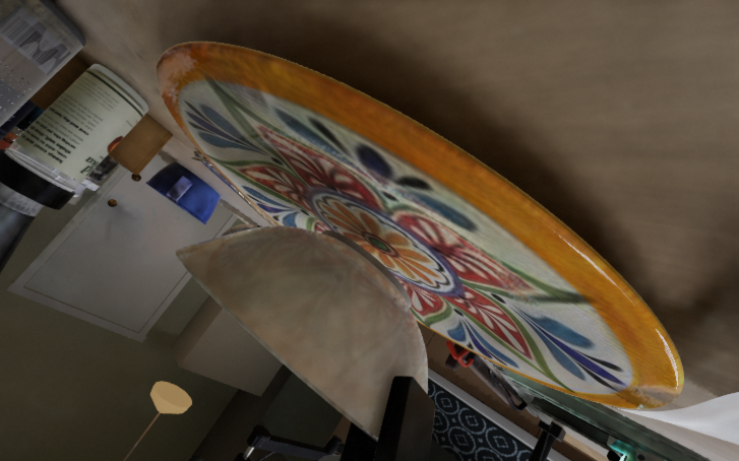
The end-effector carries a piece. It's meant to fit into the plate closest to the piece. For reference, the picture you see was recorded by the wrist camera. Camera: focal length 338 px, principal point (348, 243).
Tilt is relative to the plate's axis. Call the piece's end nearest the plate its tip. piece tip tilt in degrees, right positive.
6
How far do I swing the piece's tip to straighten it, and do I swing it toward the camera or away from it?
5°, toward the camera
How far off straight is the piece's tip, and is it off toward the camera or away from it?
5°, away from the camera
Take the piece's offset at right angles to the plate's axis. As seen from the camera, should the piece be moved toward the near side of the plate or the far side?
far
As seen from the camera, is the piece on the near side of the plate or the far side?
near
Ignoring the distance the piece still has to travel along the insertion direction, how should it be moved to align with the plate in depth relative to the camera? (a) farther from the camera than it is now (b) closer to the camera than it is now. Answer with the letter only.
a
